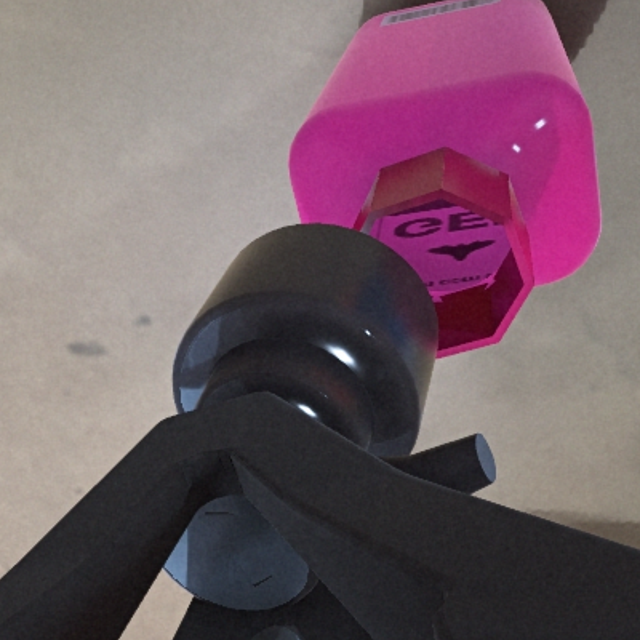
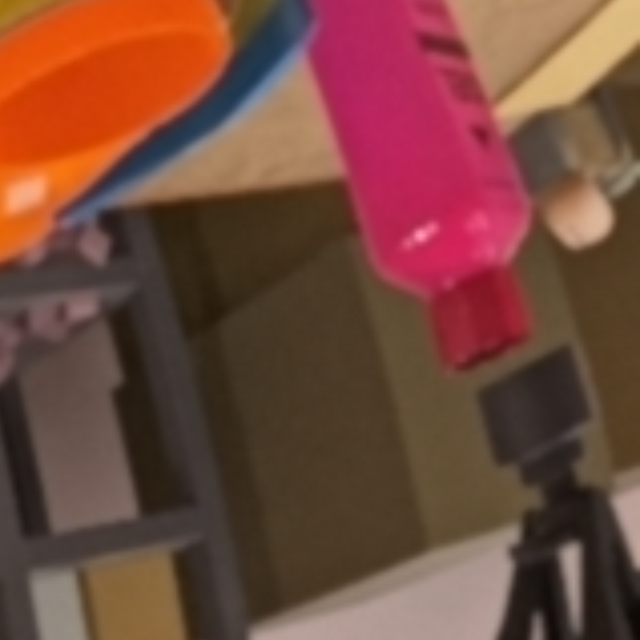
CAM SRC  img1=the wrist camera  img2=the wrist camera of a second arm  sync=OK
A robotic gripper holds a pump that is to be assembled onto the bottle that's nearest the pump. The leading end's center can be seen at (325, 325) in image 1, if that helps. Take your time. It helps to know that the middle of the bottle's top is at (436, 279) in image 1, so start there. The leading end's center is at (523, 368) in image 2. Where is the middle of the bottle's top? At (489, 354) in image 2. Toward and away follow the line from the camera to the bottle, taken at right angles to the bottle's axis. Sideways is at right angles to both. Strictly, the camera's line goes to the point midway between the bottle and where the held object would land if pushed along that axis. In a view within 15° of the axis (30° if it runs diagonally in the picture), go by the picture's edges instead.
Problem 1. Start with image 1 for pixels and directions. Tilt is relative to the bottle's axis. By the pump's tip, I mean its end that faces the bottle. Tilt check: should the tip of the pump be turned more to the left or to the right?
left

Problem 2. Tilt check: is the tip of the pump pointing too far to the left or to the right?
right

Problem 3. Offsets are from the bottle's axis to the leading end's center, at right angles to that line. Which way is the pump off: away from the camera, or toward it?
away

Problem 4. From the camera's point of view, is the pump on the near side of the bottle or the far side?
The far side.

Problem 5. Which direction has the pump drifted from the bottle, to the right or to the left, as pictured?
It has drifted to the left.

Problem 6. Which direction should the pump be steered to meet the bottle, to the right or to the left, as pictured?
It should be steered to the right.

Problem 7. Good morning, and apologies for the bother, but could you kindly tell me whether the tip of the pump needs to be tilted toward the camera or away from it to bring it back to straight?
Away

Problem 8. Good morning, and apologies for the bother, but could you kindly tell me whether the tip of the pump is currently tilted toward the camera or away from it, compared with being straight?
Toward
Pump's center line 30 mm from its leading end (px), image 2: (555, 474)
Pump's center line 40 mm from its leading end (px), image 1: (252, 496)
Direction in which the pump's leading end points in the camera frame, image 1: [0.25, -0.49, 0.84]
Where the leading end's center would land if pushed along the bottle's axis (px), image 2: (518, 348)
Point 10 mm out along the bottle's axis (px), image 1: (433, 310)
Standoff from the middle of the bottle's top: 6 mm
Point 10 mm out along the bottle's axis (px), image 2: (498, 390)
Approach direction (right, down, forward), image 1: [0.17, -0.46, 0.87]
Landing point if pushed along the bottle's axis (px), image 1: (330, 308)
